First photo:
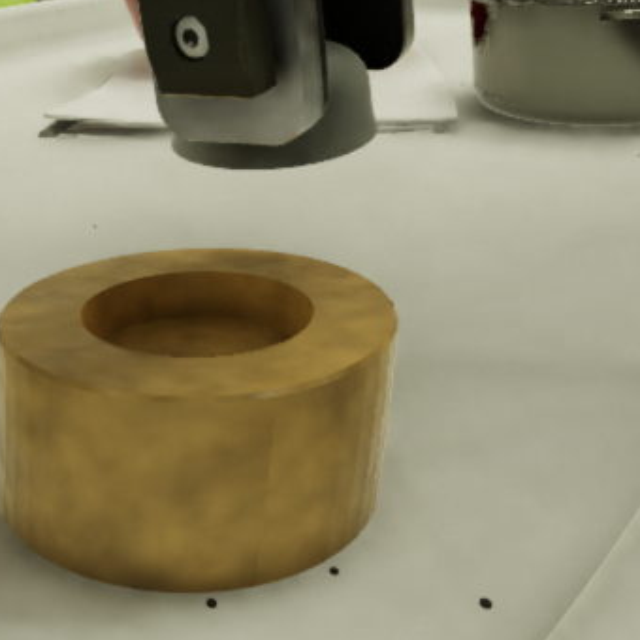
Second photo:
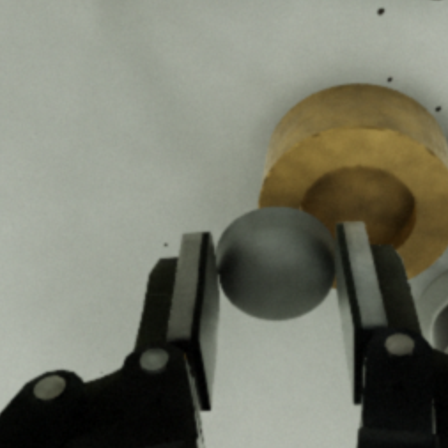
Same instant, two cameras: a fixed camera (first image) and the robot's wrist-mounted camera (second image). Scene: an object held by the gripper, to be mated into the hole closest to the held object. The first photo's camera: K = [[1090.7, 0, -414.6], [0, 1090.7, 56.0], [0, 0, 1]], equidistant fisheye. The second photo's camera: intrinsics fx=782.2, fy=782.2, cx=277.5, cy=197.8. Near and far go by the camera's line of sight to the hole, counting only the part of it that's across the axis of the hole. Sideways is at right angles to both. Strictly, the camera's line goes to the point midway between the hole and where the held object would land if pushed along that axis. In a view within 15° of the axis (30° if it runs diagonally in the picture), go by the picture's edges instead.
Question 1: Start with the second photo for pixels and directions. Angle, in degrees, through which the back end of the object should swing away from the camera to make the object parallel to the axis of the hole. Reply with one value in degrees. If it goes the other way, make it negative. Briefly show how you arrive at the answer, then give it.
If it were straight, the object would be seen about 38° from end-on
It's seen about 37° from end-on
Its back end leans 38 - 37 = 1° towards the camera, so its leading end points away from the camera
Answer: +1
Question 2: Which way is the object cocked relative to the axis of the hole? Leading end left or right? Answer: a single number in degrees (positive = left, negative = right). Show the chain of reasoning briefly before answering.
Leading end at (276, 256)
10 mm back along its center line: (277, 282)
If it were straight, that would be at (273, 282)
The difference has a component of 4.3 px right
At about 4.23 px/mm, that's 4.3 / 4.23 = 1.0 mm
Its back end leans asin(1.0 / 10) = 6° that way, so its leading end points left
Answer: +6
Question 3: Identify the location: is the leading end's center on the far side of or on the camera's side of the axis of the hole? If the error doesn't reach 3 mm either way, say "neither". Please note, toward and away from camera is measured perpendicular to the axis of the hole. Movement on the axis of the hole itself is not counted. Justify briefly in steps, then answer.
The second photo: leading end at (276, 256), hole at (357, 215)
The first photo: leading end at (274, 133), hole at (197, 310)
Let g be the gap along the axis, d the offset away from the second photo's camera, and s the offset to the right in the second photo
s ≈ -20.2 mm
In the second photo it looks 9.9 mm out along the axis: 0.57 g + 0.82 d + 0.07 s = 9.9
In the first photo it looks 23.5 mm out along the axis: 0.94 g + 0.2 d - 0.29 s = 23.5
Solving: g = 18.6 mm, d = 0.9 mm
Answer: neither
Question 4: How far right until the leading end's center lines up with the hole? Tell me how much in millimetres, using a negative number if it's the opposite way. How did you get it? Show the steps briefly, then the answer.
Leading end at (276, 256), hole at (357, 215)
Gap along the axis ≈ 18.7 mm
Pushed straight in, it lands at (281, 213)
Its miss has a component of 76.1 px left
Scale that way ≈ 3.77 px/mm
Offset = 76.1 / 3.77 = 20.2 mm
Answer: +20.2
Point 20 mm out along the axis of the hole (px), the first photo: (197, 155)
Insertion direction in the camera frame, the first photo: [0.12, 0.99, 0.09]
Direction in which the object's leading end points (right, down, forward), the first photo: [0.21, 0.97, 0.13]
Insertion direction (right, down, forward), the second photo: [0.07, -0.55, 0.83]
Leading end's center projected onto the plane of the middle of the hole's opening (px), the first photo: (273, 265)
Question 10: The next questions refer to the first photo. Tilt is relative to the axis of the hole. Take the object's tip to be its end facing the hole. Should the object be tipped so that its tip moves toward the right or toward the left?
Its tip should move toward the left.
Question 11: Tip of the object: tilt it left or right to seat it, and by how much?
Left by 3°
